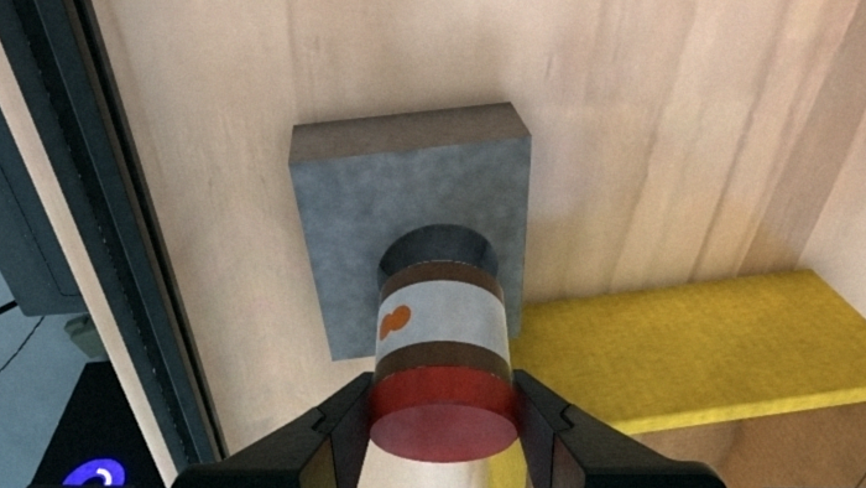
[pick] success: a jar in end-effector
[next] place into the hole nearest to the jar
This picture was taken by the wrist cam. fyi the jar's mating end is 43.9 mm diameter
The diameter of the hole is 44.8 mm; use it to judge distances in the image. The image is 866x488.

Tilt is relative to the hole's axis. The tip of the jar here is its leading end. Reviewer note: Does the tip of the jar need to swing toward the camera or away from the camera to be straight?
The tip needs to swing 11° away from the camera.
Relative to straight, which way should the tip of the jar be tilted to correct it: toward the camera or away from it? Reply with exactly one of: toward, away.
away
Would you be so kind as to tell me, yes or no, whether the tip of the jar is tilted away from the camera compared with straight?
No
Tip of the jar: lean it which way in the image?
Left
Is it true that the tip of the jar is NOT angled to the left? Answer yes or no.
yes
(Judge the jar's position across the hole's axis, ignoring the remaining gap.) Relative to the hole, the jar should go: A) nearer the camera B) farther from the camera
A
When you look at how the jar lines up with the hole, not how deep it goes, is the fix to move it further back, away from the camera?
No
